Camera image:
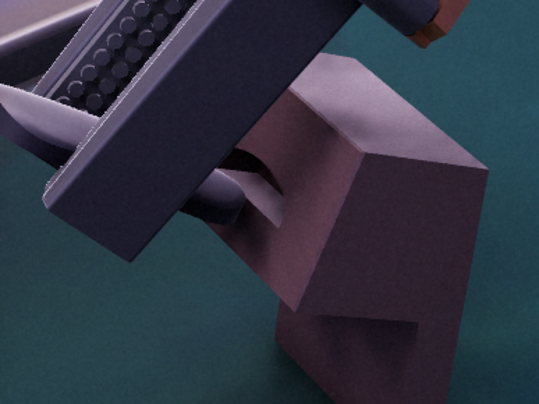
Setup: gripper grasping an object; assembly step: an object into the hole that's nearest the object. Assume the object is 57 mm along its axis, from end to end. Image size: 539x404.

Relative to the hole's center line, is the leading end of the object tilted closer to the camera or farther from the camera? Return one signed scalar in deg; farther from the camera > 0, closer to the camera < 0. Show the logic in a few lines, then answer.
If it were straight, the object would be seen about 52° from end-on
It's seen about 63° from end-on
Its tail end leans 63 - 52 = 11° farther from the camera, so its leading end points closer to the camera
Answer: -11

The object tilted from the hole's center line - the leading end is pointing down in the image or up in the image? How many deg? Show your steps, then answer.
Leading end at x=238, y=200
50 mm back along its center line: x=18, y=113
If it were straight, that would be at x=26, y=175
The difference has a component of 60.8 px up in the image
At about 5.34 px/mm, that's 60.8 / 5.34 = 11.4 mm
Its tail end leans asin(11.4 / 50) = 13° that way, so its leading end points down in the image
Answer: 13° down

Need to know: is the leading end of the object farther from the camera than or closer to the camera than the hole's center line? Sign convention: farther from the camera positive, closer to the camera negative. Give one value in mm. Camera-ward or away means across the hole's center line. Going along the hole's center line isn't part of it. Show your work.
Leading end at x=238, y=200, hole at x=254, y=179
Gap along the axis ≈ 1.1 mm
Pushed straight in, it lands at x=242, y=200
Its miss has a component of 9.0 px farther from the camera
Scale that way ≈ 3.1 px/mm
Offset = 9.0 / 3.1 = 2.9 mm
Answer: 2.9
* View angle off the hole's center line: 52°
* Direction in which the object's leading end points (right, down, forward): [0.80, 0.33, 0.50]
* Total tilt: 17°
